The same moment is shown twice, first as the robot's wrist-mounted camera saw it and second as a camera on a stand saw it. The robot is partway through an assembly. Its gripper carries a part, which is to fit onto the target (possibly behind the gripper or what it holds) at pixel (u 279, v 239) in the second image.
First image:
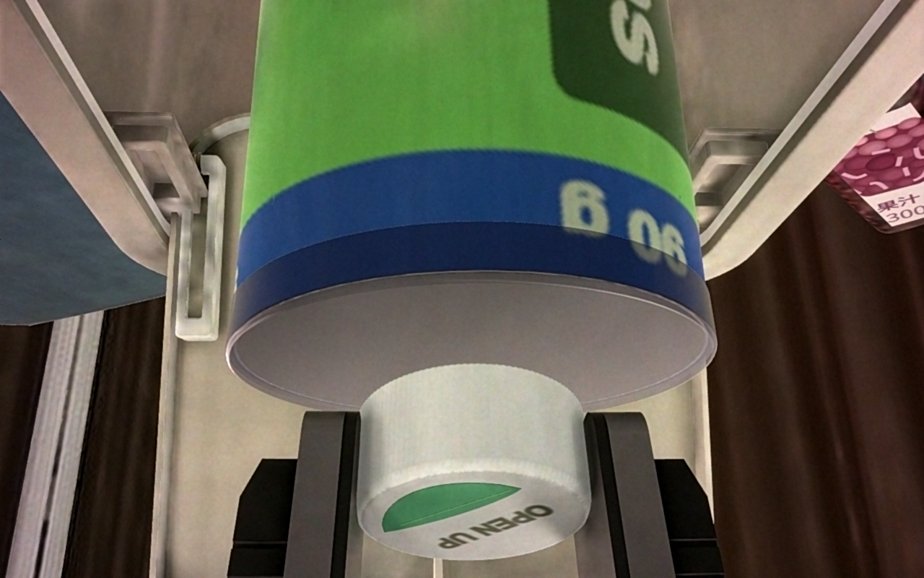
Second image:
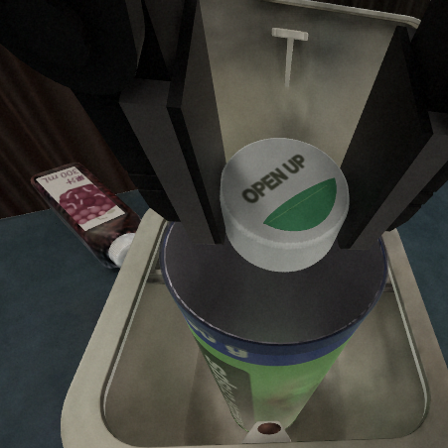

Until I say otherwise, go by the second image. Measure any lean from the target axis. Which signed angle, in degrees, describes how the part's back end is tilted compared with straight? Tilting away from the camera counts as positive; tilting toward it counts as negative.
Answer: -16°
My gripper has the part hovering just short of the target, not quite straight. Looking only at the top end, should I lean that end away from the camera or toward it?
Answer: Away from the camera.
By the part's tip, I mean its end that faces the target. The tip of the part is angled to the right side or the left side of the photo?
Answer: It is angled to the left side.
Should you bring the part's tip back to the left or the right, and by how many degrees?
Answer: The right, 2°
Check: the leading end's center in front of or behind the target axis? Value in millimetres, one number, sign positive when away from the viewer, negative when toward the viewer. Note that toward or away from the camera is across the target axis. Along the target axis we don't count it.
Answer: -0.1
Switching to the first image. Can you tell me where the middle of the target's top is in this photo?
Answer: (470, 371)
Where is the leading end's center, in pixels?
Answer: (470, 423)
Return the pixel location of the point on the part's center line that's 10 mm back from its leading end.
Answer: (472, 491)
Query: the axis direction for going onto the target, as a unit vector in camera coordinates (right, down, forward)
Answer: [-0.01, -0.93, 0.37]
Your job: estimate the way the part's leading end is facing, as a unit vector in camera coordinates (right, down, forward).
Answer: [-0.02, -0.79, 0.61]
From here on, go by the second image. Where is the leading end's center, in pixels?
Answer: (281, 220)
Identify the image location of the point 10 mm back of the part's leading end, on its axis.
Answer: (285, 197)
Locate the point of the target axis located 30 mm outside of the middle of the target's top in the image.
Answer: (288, 136)
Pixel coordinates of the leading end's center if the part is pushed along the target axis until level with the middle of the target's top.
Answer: (280, 239)
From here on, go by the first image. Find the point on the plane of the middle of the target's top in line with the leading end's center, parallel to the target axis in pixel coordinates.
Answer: (469, 371)
